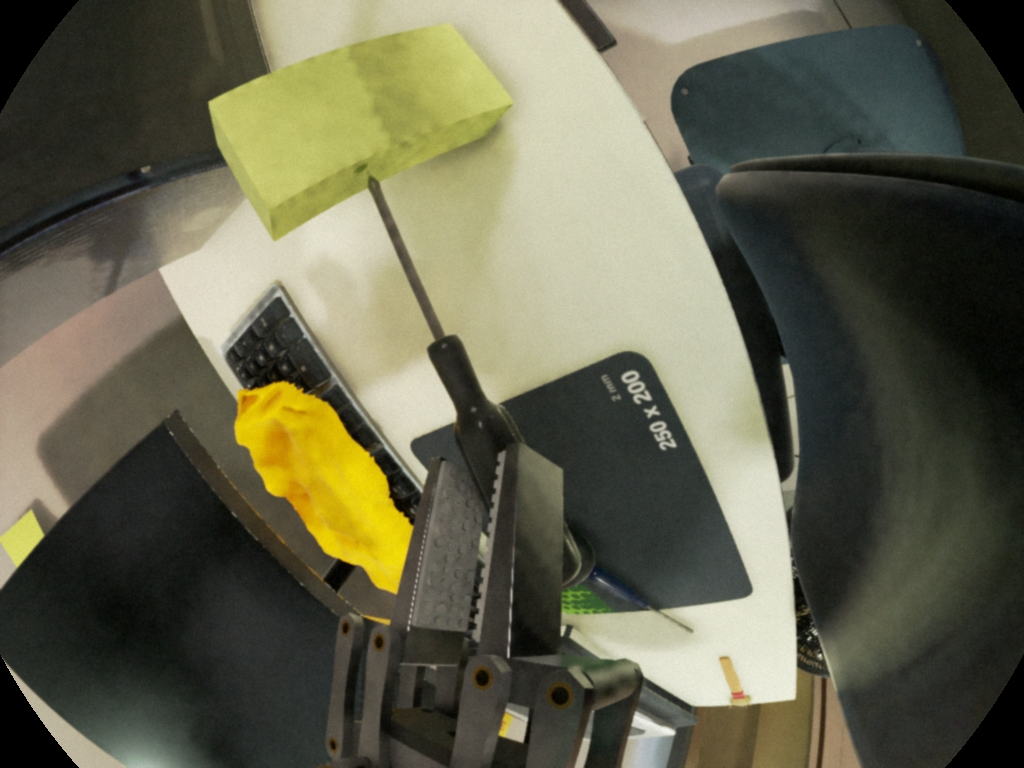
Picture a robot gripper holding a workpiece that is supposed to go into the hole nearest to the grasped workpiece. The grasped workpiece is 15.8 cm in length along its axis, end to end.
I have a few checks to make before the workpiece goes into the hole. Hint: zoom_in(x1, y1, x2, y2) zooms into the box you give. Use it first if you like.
zoom_in(330, 130, 430, 230)
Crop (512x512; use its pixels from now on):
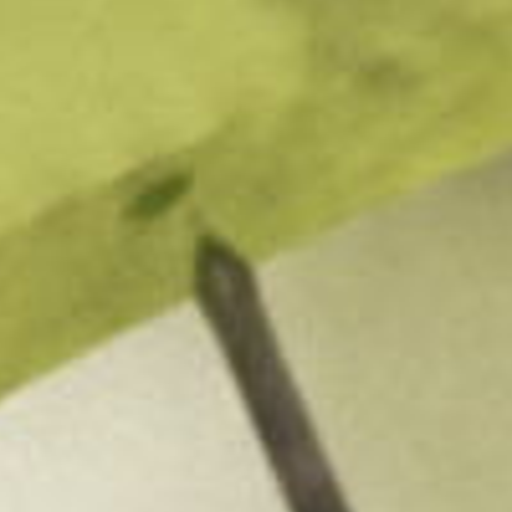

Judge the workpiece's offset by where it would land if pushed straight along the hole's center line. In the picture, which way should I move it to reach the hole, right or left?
left

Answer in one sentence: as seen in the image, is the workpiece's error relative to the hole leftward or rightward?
Its error is rightward.

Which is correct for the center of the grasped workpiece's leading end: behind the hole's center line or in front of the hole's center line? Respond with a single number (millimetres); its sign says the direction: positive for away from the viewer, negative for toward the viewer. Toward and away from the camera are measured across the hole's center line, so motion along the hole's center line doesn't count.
0.1

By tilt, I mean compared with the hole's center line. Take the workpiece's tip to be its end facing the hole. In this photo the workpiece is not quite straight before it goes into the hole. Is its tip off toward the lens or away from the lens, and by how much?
Away from the lens, 8°

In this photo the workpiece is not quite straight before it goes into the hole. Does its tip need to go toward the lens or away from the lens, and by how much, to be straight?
Toward the lens, 8°

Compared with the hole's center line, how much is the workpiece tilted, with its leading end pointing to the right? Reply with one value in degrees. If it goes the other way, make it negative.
10

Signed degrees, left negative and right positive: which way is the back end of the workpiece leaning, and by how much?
-10°
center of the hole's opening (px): x=157, y=198
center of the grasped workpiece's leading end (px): x=190, y=203
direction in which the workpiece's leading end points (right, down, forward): [-0.41, -0.90, -0.14]
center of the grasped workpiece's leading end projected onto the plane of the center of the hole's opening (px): x=177, y=185
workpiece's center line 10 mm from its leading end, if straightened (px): x=267, y=315
